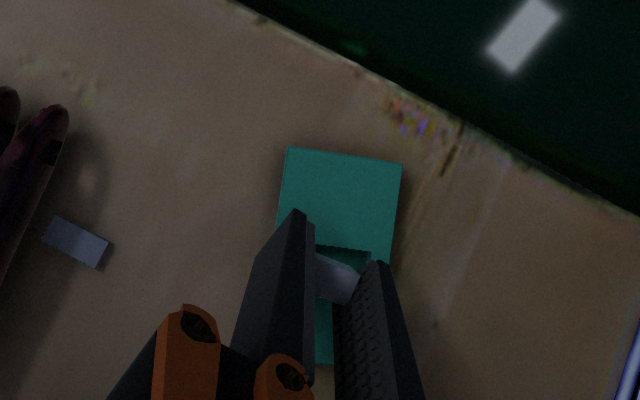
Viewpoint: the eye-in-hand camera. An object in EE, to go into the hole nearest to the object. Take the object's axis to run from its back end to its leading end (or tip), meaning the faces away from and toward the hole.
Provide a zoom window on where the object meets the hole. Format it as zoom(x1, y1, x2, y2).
zoom(190, 110, 440, 360)
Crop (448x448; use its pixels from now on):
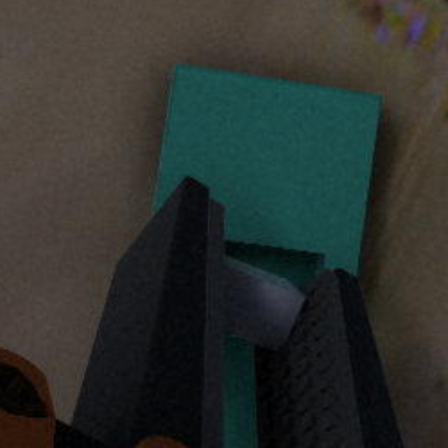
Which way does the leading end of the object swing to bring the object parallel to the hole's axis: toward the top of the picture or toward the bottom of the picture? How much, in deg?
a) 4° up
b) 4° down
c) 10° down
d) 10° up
c
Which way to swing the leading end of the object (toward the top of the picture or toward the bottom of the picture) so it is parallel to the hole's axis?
down
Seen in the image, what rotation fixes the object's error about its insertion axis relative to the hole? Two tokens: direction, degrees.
anticlockwise 15
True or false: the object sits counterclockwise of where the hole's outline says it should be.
False.
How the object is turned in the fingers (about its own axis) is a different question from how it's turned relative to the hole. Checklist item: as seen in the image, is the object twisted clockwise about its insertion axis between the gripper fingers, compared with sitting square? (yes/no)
No
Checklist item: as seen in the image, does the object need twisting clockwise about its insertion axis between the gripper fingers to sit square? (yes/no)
Yes
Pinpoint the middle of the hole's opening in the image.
[266, 275]
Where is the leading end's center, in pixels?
[221, 285]
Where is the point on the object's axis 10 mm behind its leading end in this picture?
[235, 301]
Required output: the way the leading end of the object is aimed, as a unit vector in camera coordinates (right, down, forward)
[-0.24, -0.15, 0.96]
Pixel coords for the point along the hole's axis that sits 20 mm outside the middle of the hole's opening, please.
[282, 284]
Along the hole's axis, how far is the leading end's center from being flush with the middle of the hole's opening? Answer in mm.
Hard to tell from nearly end-on: probably 11 to 33 mm. A side view would help.
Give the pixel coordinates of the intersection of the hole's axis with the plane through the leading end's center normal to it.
[282, 285]
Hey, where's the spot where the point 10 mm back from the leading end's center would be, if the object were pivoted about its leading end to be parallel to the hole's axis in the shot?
[227, 291]
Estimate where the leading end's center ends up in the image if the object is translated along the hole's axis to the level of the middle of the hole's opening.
[211, 275]
